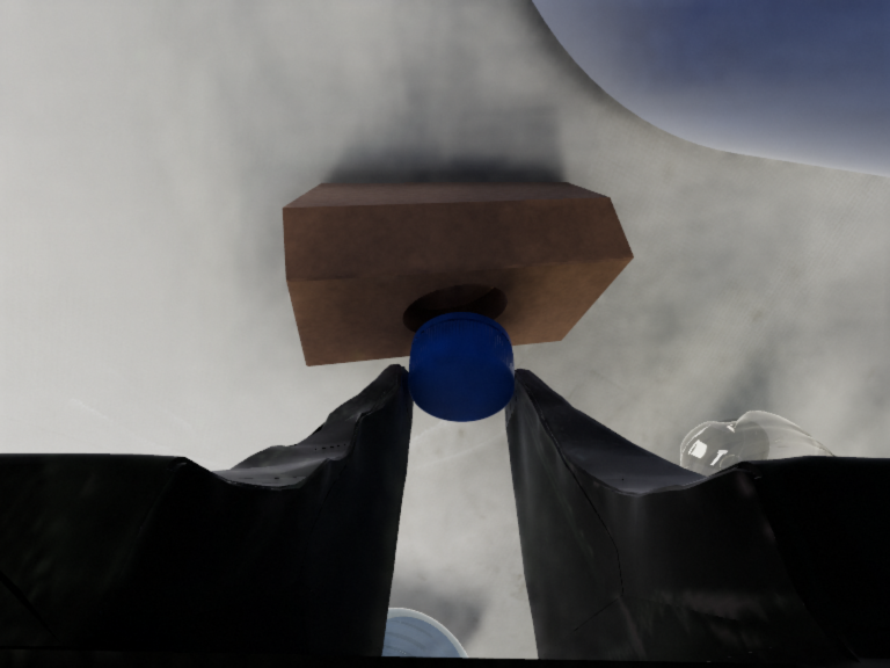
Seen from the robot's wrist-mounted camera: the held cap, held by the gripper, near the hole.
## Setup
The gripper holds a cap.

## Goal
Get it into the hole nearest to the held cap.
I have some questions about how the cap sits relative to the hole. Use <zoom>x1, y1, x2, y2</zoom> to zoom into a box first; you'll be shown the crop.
<zoom>380, 260, 550, 430</zoom>
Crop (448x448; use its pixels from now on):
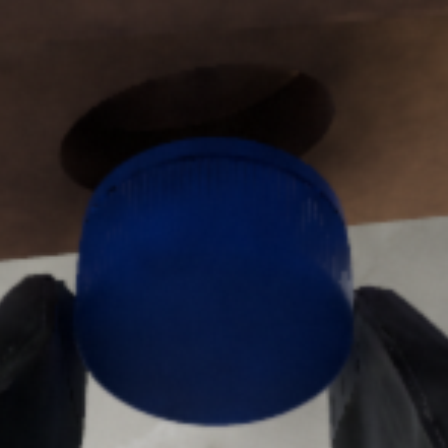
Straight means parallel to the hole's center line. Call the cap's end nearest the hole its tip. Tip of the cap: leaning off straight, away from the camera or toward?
Away
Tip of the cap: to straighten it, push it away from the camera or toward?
Toward
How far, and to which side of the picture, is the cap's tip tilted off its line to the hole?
8° to the right
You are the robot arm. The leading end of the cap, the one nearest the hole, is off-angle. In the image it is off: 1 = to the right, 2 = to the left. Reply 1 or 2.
1
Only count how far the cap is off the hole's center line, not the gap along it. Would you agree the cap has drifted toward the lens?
No
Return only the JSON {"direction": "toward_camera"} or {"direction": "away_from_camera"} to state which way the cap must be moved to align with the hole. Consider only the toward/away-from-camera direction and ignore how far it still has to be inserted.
{"direction": "toward_camera"}
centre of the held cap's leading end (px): (213, 237)
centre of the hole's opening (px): (197, 138)
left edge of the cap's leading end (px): (85, 251)
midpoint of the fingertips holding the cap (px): (214, 253)
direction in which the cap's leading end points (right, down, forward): [0.02, -0.68, 0.73]
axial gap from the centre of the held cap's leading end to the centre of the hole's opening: 9 mm
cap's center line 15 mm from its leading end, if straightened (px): (240, 367)
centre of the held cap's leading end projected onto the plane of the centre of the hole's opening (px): (198, 166)
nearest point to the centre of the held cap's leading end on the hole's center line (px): (213, 212)
